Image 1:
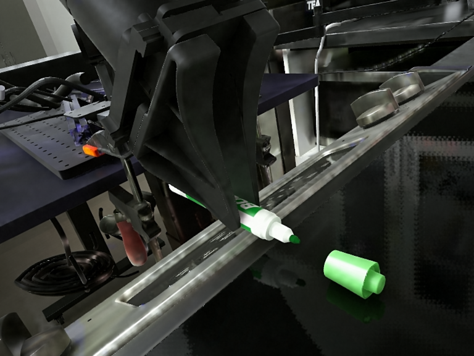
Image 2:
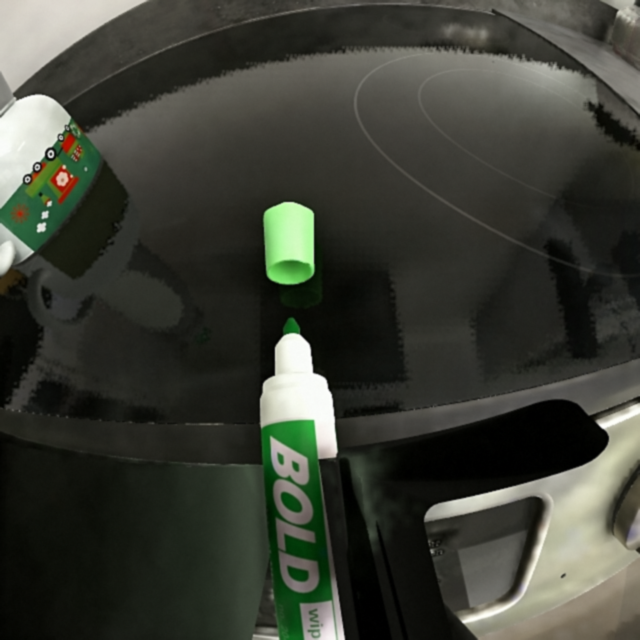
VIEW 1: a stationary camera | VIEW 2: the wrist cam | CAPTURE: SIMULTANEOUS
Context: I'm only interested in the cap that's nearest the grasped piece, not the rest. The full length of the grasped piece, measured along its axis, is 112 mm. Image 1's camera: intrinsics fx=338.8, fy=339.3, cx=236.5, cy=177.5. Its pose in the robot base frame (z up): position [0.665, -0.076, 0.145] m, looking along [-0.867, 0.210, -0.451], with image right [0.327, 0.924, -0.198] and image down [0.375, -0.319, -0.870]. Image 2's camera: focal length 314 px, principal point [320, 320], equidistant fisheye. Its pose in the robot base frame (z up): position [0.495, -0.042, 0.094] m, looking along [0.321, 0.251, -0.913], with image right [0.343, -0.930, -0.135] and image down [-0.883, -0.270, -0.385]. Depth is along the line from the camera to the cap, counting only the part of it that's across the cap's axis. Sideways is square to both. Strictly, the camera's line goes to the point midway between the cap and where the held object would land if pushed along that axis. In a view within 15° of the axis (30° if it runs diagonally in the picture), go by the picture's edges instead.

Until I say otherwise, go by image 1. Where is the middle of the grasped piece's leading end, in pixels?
[299, 242]
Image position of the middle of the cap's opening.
[331, 263]
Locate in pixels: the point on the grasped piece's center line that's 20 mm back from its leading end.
[272, 228]
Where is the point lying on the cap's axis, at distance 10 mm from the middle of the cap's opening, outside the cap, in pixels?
[316, 256]
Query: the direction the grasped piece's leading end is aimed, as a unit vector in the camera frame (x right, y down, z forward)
[0.73, 0.31, -0.61]
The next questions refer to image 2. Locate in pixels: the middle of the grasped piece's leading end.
[290, 318]
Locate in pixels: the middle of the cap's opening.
[290, 272]
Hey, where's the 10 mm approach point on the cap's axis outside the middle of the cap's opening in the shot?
[291, 300]
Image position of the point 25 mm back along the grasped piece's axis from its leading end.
[296, 407]
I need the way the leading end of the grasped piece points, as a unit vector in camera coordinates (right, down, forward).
[-0.10, -0.84, 0.53]
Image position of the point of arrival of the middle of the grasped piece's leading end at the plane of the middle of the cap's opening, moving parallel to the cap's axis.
[288, 259]
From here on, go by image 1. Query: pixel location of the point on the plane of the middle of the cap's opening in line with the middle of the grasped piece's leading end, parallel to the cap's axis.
[329, 254]
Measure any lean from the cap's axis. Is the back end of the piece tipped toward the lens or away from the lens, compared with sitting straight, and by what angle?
Toward the lens, 8°
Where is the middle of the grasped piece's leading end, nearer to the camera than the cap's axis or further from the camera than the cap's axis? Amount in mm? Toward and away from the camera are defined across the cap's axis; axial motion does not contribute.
6.3 mm nearer
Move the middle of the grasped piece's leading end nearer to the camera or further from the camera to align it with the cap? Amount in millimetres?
6.3 mm further
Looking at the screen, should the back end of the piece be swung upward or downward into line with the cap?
downward
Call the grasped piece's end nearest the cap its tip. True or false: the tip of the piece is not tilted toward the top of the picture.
True
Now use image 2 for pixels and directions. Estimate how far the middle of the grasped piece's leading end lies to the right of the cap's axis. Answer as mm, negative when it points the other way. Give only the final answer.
-0.4
